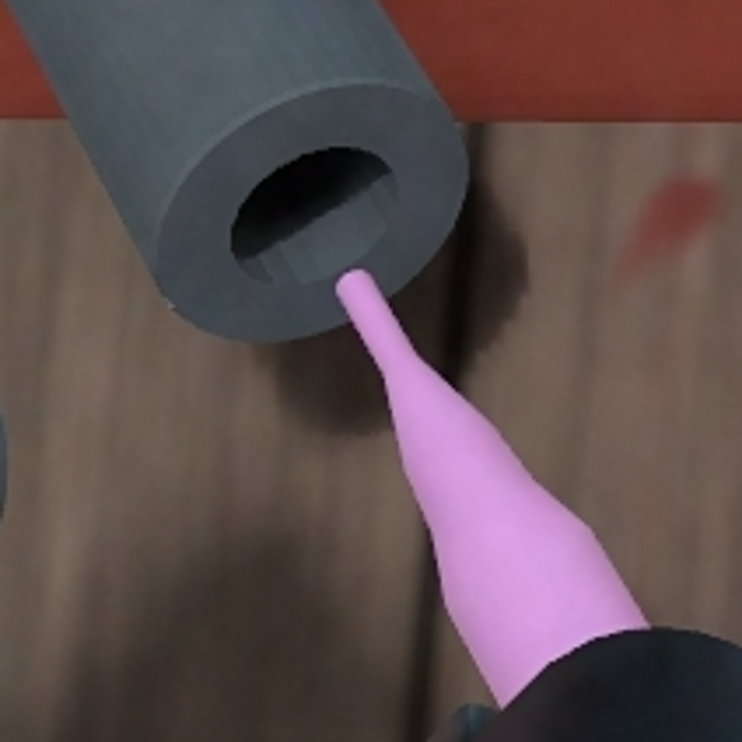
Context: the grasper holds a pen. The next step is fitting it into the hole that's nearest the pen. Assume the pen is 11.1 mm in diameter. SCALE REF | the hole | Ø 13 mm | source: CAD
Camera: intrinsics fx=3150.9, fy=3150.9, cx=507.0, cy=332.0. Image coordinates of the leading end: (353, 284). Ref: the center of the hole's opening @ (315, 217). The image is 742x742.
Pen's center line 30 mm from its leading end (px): (520, 573)
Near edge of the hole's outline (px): (283, 163)
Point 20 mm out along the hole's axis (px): (425, 404)
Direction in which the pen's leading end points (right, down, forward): [-0.41, -0.66, 0.63]
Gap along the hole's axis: 2.3 mm
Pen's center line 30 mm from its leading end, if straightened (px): (524, 574)
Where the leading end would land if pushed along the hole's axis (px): (341, 264)

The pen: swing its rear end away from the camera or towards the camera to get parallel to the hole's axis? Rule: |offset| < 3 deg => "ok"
ok

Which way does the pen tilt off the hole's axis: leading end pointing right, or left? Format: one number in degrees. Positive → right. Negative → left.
0

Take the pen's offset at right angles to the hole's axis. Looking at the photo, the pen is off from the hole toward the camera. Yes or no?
No

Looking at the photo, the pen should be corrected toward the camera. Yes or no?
Yes
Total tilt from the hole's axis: 1 deg
